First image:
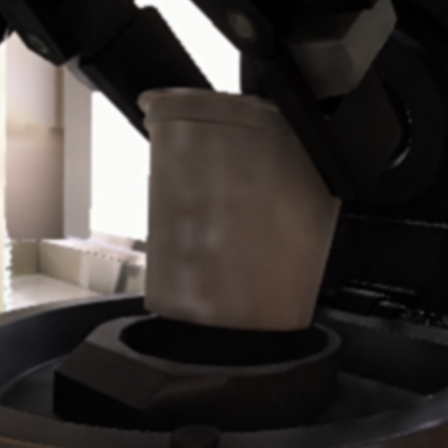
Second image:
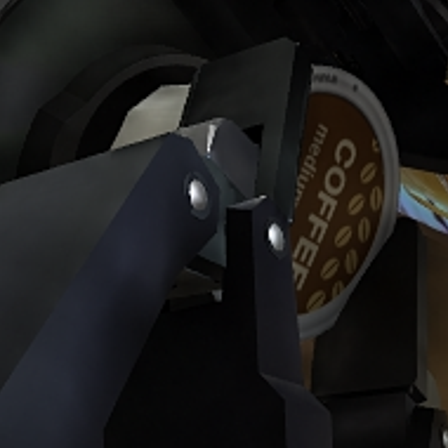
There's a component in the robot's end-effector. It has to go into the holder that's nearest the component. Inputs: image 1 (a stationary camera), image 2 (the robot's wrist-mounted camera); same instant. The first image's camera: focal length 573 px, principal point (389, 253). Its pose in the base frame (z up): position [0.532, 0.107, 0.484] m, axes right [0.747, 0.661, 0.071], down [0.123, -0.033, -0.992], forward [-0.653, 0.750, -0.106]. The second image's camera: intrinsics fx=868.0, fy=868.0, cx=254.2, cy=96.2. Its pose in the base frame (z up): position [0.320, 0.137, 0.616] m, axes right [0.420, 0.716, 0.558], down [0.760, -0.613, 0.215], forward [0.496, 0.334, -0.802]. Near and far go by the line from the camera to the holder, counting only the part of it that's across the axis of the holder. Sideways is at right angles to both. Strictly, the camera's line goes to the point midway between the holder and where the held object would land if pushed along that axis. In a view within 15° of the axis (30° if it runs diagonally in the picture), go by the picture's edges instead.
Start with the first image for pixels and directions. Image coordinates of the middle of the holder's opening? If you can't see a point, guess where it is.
(229, 336)
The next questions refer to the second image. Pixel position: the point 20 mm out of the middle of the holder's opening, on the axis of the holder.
(211, 188)
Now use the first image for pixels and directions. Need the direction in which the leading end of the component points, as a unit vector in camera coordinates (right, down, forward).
[-0.14, 0.99, -0.02]
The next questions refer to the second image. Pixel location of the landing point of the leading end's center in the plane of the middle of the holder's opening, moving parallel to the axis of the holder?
(166, 160)
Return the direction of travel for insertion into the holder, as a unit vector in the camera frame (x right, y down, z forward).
[-0.56, -0.22, 0.80]
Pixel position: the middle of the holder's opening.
(166, 162)
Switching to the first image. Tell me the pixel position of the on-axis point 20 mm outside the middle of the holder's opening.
(232, 248)
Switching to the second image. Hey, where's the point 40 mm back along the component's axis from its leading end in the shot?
(295, 199)
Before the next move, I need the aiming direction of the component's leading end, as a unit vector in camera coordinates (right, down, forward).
[-0.64, -0.10, 0.76]
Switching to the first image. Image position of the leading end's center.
(230, 317)
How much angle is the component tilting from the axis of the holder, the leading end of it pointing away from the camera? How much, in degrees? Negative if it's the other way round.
-6
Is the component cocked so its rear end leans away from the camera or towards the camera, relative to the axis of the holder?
Away
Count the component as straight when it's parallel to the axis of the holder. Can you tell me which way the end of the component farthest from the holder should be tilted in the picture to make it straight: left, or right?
Left
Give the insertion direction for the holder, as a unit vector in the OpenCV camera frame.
[-0.07, 0.99, 0.11]
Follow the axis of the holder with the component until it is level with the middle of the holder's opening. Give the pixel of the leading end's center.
(229, 335)
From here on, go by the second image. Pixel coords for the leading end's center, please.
(175, 165)
